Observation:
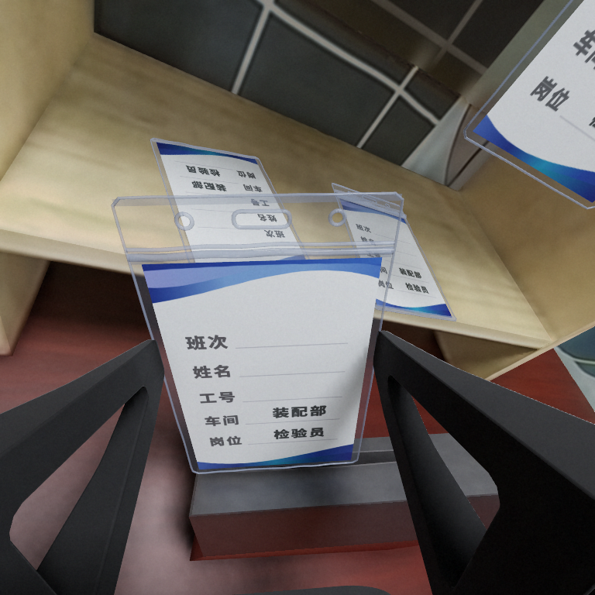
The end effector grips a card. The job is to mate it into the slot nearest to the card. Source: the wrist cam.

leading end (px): [276, 468]
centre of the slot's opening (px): [329, 460]
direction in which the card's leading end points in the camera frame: [0.00, 0.83, 0.56]
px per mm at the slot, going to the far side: 2.2
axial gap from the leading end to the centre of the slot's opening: 0.15 cm
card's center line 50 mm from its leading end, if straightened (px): [272, 390]
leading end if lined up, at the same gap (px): [329, 458]
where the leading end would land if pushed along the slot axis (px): [276, 470]
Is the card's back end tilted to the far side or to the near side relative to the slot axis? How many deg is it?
far side, 1°
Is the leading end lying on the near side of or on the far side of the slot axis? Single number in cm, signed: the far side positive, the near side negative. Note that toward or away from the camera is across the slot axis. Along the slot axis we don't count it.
-0.58
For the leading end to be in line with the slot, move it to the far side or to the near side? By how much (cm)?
far side, 0.58 cm
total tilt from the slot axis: 1°
